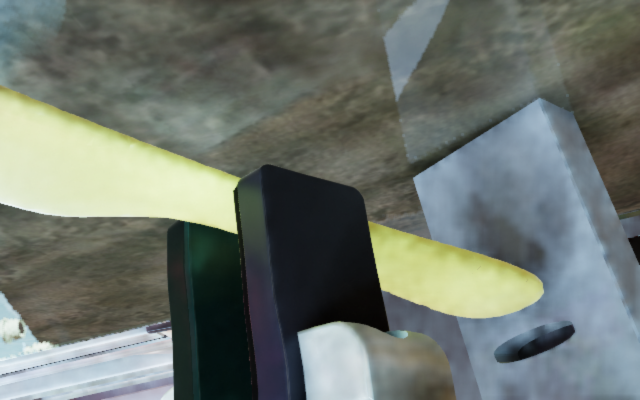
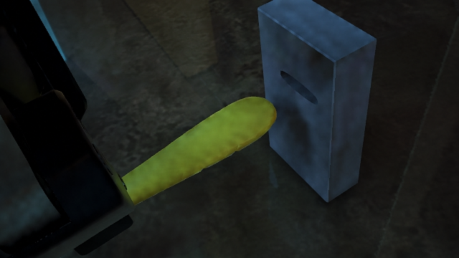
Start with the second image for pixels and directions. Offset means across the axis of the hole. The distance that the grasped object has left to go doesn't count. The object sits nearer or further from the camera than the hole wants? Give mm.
Further, 9.2 mm.
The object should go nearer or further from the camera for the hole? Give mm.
Nearer, 9.2 mm.
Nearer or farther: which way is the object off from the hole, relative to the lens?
Farther
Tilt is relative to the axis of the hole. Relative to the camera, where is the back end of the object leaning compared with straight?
Away from the camera
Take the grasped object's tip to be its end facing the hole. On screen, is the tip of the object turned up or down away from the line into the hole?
up
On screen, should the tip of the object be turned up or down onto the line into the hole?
down
